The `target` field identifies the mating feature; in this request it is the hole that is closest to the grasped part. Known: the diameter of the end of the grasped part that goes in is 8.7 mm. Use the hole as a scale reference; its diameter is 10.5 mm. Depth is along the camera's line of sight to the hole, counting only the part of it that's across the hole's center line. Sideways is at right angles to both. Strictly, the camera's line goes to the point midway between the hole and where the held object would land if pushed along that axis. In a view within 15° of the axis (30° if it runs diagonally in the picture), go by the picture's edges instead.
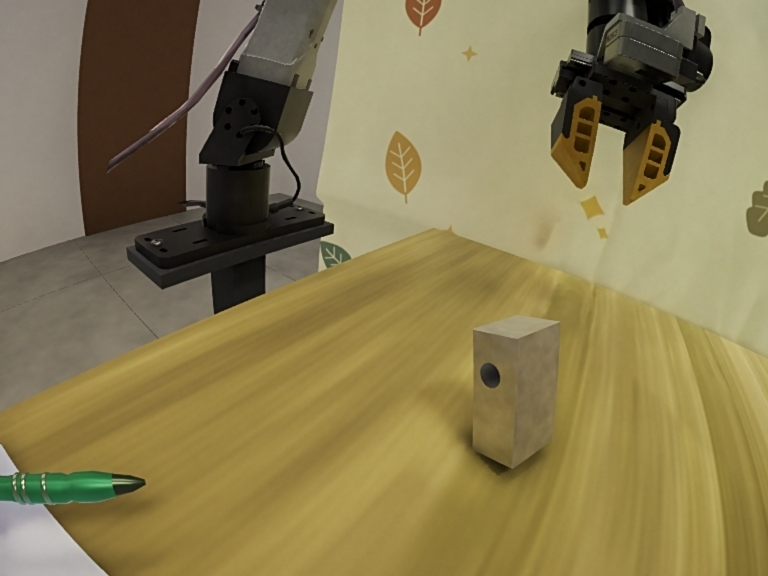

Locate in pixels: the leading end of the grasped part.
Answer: [145, 482]
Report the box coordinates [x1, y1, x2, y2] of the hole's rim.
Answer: [480, 362, 500, 388]
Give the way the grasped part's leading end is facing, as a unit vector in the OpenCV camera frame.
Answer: [0.86, -0.06, 0.51]
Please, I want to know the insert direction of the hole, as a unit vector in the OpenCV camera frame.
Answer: [0.83, -0.13, 0.54]
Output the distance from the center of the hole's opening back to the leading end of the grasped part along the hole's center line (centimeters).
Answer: 12.27 cm
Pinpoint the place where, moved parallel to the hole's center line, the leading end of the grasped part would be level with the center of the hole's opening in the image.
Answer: [481, 377]
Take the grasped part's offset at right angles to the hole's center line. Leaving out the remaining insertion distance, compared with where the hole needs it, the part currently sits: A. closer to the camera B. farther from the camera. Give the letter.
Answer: B
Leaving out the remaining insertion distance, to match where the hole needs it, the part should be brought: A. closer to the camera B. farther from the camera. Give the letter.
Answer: A
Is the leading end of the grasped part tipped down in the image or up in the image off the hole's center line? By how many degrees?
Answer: Down, 5°
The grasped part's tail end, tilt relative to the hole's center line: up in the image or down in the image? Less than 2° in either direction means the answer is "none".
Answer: Up
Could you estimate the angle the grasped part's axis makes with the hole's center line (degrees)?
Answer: 5°
